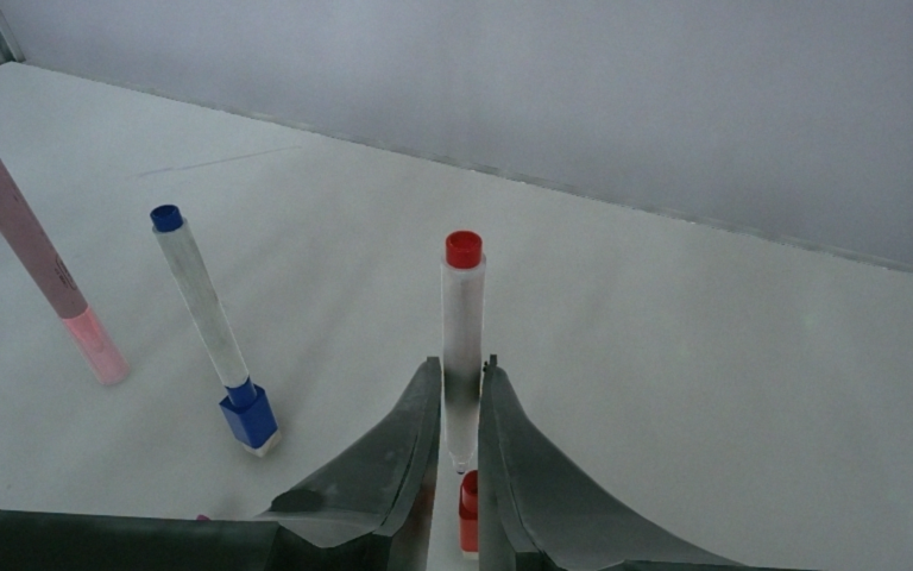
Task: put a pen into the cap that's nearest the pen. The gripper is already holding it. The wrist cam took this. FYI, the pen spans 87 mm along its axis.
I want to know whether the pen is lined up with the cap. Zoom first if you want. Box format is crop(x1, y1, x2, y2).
crop(400, 390, 520, 510)
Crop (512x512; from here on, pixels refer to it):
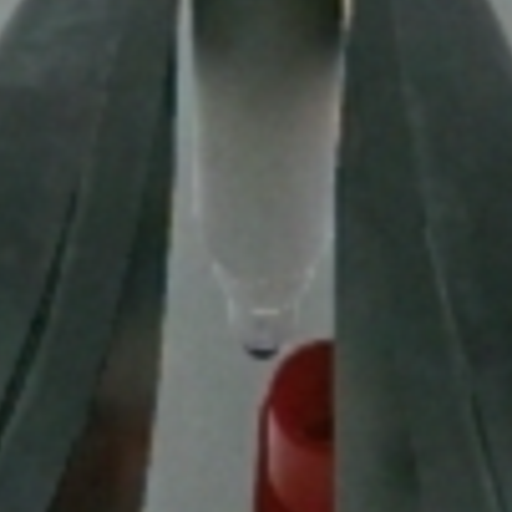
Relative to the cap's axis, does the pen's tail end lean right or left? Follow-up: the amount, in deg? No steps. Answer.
Right, 1°
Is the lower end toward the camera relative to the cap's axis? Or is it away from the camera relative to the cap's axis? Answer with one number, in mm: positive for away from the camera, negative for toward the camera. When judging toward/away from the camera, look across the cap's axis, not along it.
2.1
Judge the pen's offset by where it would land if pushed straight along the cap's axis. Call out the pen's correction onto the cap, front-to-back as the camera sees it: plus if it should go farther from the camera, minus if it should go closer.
-2.1 mm
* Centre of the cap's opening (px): (331, 394)
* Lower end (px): (263, 347)
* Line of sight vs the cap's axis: 29°
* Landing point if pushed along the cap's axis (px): (263, 366)
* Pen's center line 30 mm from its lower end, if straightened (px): (258, 93)
